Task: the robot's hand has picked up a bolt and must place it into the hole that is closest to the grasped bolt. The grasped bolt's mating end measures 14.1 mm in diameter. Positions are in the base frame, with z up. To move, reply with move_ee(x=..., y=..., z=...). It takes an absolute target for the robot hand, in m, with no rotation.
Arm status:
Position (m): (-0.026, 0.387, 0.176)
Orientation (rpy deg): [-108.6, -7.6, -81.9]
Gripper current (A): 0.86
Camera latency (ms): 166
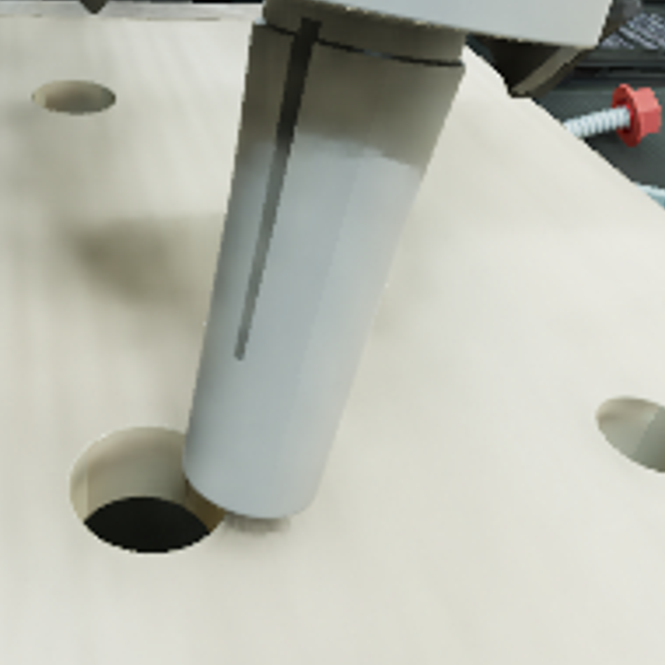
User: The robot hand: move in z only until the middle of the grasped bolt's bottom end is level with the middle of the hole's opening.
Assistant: move_ee(x=-0.026, y=0.387, z=0.173)
